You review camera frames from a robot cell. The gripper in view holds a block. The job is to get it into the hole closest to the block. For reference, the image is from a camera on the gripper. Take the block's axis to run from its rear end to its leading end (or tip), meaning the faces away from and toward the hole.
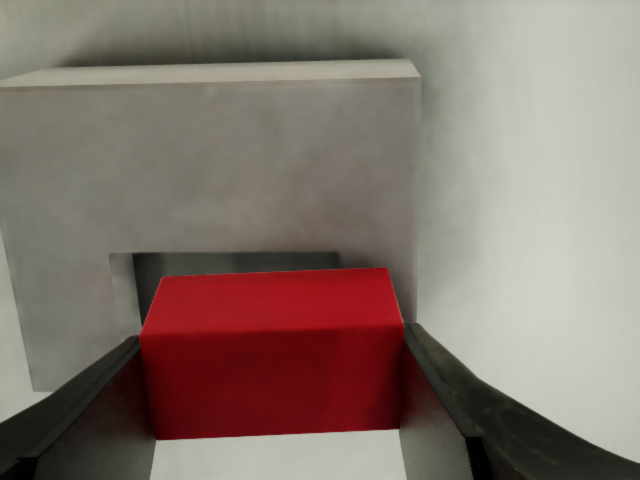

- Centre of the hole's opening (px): (227, 307)
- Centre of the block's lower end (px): (277, 319)
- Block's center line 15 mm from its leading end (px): (276, 355)
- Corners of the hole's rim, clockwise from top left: (107, 252), (339, 250), (341, 359), (123, 359)
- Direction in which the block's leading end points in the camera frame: [-0.04, -0.40, 0.92]
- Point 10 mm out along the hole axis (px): (218, 327)
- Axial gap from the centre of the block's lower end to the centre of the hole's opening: 4.0 mm
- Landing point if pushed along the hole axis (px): (279, 311)
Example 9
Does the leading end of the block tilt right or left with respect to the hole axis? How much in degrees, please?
6 degrees left
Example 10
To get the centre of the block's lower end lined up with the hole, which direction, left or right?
Left
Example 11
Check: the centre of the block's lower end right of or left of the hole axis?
Right
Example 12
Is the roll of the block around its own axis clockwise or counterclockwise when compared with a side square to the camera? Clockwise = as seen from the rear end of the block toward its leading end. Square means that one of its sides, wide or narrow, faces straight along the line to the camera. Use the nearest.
Counterclockwise
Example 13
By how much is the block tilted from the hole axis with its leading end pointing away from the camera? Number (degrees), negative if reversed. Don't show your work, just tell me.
-1
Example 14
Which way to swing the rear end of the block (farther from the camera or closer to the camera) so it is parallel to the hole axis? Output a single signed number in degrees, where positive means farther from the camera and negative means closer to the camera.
-1
